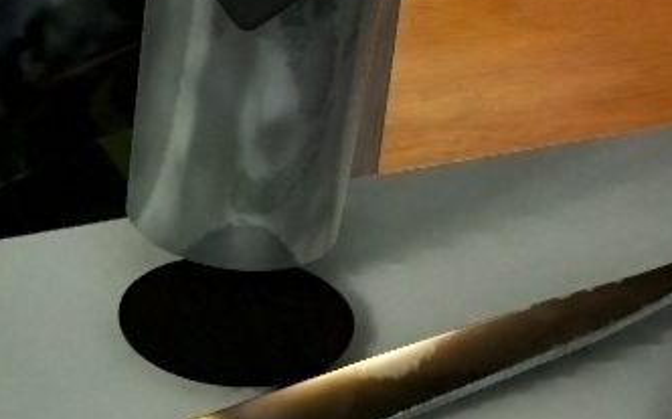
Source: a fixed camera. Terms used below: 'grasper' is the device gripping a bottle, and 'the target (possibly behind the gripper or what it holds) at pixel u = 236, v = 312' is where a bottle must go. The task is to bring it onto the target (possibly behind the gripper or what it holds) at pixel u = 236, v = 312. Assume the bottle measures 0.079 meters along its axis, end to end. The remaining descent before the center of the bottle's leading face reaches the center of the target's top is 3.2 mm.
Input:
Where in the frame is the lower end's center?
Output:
(232, 217)

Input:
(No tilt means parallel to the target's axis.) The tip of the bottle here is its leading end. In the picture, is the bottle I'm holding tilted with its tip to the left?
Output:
Yes

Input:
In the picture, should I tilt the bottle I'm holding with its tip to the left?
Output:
No

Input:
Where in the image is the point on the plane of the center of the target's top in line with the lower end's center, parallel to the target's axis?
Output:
(231, 235)

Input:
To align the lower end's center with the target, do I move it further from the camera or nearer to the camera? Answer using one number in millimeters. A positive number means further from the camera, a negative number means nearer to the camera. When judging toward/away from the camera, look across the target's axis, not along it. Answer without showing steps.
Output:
-22.0

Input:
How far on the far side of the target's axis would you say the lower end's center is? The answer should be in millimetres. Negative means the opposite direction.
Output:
22.0

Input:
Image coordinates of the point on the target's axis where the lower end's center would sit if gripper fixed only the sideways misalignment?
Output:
(238, 292)

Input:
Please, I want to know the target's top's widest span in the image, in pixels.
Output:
235 px

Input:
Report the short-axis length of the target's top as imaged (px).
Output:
123 px

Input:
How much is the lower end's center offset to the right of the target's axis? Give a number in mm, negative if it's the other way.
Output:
-1.6

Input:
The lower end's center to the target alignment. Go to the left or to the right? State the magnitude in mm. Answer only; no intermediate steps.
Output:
right, 1.6 mm
